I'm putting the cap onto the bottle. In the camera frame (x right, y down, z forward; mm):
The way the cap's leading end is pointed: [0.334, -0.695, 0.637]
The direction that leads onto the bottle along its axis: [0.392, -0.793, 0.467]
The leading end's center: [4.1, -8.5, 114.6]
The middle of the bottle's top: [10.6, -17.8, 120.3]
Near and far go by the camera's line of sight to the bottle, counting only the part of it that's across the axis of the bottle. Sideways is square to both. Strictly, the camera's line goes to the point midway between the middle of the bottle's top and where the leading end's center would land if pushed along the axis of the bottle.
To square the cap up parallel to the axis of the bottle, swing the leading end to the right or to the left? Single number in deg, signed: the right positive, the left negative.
+1
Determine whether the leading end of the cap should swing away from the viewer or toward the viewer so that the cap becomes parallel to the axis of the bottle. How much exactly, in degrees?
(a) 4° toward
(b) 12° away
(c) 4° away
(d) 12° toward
d
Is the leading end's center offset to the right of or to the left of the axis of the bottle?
left
